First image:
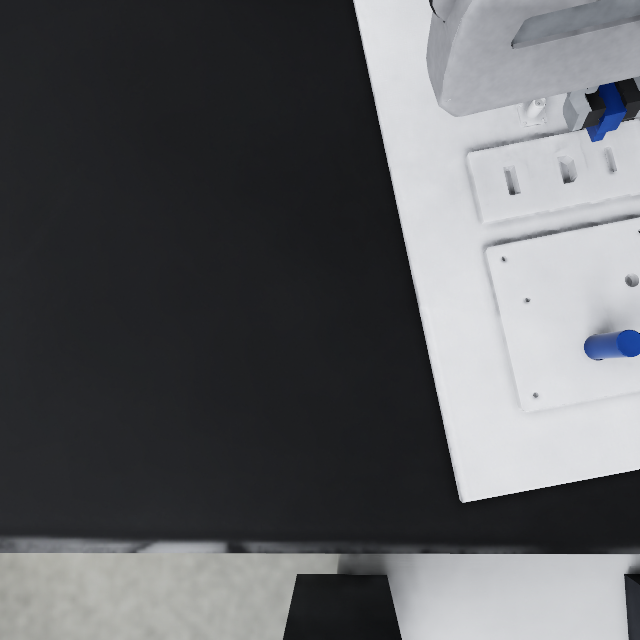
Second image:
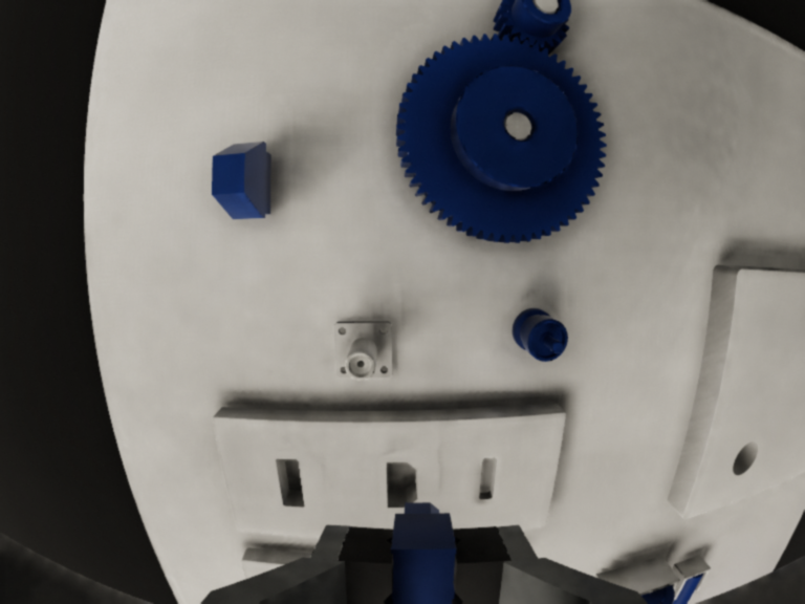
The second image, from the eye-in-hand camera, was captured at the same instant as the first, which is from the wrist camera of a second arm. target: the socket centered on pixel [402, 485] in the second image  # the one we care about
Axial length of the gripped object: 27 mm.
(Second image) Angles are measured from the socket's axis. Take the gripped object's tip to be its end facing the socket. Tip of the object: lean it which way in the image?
Left

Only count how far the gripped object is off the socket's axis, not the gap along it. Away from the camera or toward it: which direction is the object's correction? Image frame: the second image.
Away from the camera.

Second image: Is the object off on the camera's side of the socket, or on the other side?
the camera's side

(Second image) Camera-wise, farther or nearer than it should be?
Nearer

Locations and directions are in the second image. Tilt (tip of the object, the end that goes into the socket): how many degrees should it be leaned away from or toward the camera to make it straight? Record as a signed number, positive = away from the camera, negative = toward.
-14°

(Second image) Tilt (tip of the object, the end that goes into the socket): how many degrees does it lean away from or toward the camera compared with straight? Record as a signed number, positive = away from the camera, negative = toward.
14°

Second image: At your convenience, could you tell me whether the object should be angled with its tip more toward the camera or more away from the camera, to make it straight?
Toward

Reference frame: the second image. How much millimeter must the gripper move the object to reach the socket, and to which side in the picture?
4 mm to the left

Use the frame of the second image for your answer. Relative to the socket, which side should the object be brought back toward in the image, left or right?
Left
